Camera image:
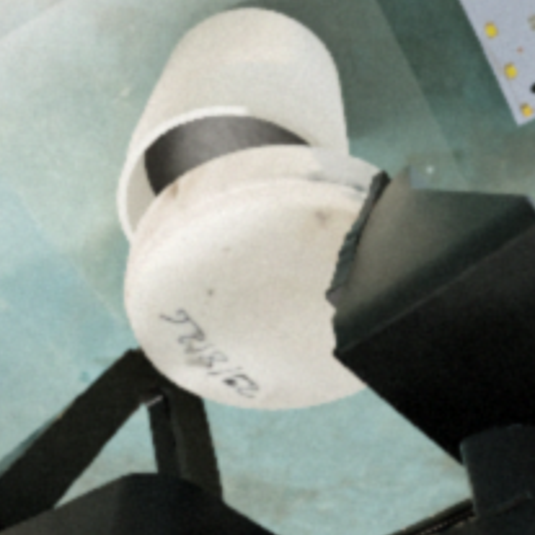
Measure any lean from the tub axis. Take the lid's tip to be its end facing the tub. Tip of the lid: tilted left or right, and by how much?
Left by 6°
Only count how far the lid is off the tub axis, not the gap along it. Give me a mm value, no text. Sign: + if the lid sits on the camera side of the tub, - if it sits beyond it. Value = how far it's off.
-2.4
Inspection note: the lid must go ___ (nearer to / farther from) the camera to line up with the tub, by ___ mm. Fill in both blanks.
Nearer to, 2.4 mm
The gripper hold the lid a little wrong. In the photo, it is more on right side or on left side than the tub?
Right side
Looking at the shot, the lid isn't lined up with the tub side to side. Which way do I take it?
Left
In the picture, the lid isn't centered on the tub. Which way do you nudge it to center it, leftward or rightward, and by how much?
Leftward, 11.2 mm
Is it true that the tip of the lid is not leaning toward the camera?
No
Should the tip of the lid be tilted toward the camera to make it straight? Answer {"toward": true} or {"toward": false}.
{"toward": false}
